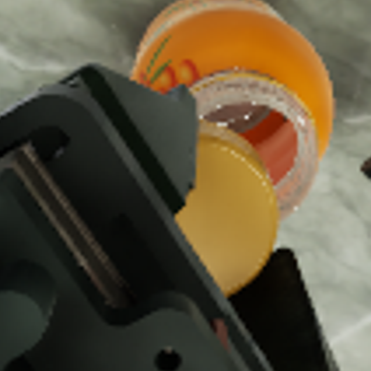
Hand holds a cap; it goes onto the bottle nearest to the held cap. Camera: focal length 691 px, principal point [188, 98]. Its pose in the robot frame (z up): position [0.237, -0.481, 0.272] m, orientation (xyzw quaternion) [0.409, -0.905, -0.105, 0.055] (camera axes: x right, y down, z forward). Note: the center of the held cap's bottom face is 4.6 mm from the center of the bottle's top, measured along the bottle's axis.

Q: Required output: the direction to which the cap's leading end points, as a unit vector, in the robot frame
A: [0.00, 0.05, -1.00]

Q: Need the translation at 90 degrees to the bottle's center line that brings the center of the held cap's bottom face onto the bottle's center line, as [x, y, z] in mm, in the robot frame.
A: [-3.6, -15.1, 0.0]

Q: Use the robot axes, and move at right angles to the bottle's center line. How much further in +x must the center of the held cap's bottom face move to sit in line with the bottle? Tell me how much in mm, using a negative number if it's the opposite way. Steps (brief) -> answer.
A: Move right ≈ 14.6 mm, along [-0.55, -0.84, 0.00]
Move away from the camera ≈ -5.3 mm, along [-0.84, 0.55, 0.00]
x: 14.6 × -0.55 + -5.3 × -0.84 = -3.6 mm
So: -3.6

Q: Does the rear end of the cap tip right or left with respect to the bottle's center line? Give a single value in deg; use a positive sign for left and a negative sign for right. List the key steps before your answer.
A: Leading end at [186, 202]
10 mm back along its center line: [188, 218]
If it were straight, that would be at [186, 220]
The difference has a component of 1.8 px right
At about 4.55 px/mm, that's 1.8 / 4.55 = 0.4 mm
Its rear end leans asin(0.4 / 10) = 2° that way, so its leading end points left
So: -2

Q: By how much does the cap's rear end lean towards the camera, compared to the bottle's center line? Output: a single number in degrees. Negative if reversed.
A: 1

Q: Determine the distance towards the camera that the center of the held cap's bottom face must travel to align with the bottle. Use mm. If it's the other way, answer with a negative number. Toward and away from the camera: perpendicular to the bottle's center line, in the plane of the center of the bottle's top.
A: 5.3

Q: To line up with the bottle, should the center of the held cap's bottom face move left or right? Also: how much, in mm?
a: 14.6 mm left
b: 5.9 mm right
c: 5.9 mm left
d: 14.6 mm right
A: d

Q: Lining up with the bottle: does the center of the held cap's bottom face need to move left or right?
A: Right

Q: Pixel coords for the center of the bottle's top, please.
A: [243, 166]

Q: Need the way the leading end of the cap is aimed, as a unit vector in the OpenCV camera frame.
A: [-0.05, -0.20, 0.98]

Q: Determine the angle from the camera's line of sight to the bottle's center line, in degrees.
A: 20

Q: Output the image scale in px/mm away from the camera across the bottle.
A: 4.0

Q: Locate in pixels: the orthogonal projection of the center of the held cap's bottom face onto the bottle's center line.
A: [245, 172]

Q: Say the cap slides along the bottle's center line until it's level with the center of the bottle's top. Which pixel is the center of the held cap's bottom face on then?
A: [186, 195]
